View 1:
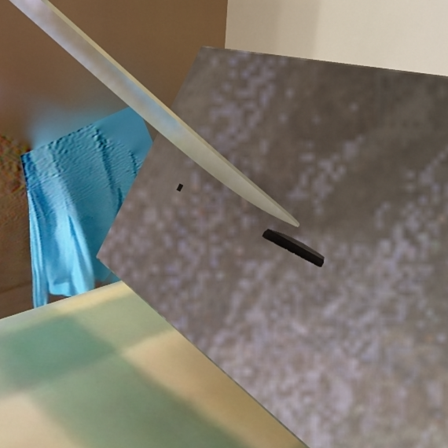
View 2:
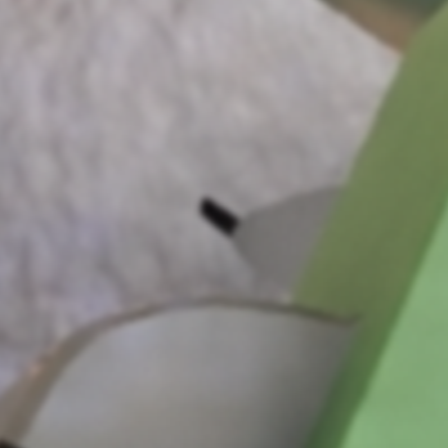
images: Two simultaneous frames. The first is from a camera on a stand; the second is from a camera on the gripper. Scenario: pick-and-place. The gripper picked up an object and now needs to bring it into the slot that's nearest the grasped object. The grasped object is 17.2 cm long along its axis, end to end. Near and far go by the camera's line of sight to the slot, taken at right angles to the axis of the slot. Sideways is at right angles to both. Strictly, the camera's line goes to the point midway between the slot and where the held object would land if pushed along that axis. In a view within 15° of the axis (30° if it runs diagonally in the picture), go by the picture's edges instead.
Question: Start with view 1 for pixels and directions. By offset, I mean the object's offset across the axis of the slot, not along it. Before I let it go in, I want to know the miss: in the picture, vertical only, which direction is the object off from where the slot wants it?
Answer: Up
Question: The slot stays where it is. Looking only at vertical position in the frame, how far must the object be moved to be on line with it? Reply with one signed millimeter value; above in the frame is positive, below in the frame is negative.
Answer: -3.3 mm
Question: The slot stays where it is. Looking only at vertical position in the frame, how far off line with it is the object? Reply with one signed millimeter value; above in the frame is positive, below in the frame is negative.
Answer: +3.3 mm
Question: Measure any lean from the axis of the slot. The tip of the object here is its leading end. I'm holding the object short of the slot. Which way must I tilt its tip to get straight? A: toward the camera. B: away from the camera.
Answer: A
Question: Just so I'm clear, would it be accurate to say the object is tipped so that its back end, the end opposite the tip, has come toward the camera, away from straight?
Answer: Yes
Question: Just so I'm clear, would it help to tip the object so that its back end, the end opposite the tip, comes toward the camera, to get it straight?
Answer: No
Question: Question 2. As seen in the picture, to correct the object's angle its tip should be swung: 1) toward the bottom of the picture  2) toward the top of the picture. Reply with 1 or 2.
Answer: 2
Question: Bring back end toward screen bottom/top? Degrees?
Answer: Toward screen bottom, 4°
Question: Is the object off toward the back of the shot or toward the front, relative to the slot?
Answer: Toward the back
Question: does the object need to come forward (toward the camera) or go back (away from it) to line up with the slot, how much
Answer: forward, 1.7 mm
